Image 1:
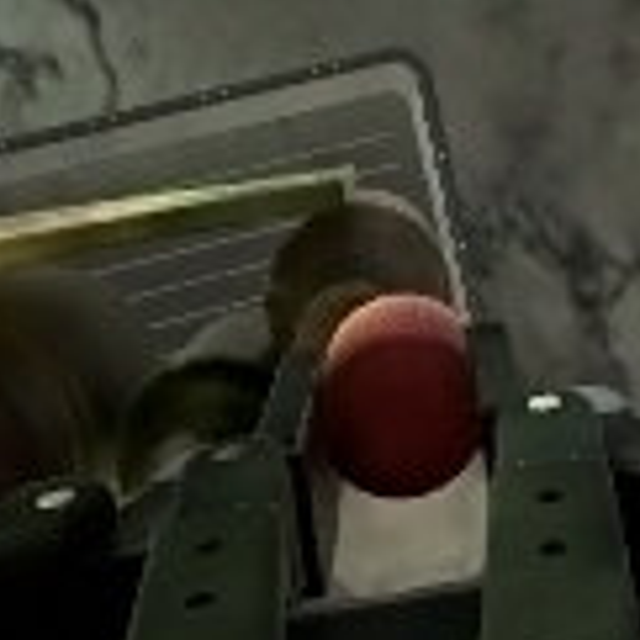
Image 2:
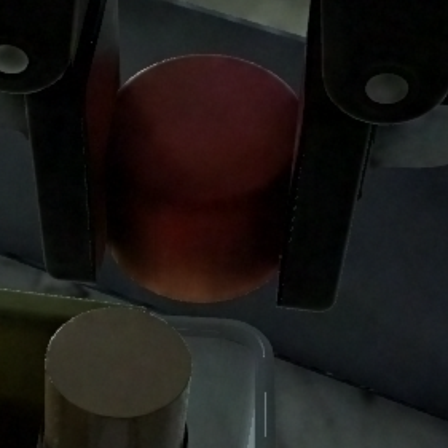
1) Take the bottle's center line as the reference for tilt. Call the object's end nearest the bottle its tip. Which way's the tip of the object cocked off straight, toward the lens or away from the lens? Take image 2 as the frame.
Away
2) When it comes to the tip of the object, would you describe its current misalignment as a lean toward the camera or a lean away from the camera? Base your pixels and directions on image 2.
Away
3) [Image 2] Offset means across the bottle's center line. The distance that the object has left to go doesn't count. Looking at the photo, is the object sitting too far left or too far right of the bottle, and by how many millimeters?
Too far right, 9.6 mm
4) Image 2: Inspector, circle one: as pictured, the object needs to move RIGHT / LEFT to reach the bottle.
Left
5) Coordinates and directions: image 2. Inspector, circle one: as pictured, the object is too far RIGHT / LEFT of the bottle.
Right
